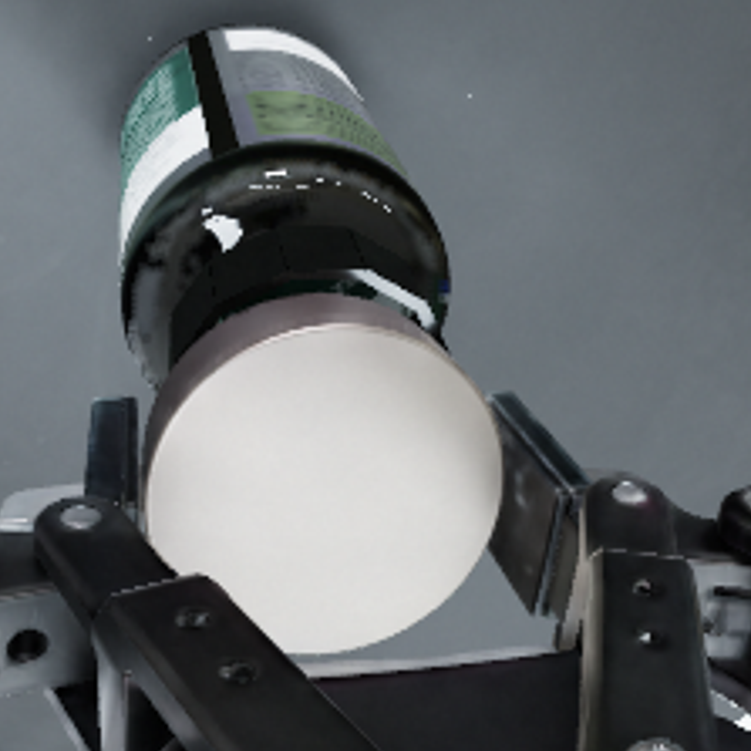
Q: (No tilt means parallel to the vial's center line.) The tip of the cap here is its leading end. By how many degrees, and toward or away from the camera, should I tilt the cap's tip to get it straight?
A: 16 degrees, toward the camera.
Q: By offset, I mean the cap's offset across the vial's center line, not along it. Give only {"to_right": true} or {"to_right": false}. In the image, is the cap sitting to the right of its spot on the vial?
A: {"to_right": false}
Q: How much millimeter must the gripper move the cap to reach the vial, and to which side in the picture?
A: 3 mm to the right
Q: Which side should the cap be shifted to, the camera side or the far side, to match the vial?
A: The camera side, 5 mm.
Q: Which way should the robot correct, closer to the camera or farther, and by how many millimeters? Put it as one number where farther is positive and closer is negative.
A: -5 mm
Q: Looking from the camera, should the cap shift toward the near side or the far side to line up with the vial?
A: Near side
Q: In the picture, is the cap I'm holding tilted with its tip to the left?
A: Yes
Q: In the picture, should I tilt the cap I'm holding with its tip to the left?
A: No
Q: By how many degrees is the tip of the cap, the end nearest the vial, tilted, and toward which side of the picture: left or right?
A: 4° to the left
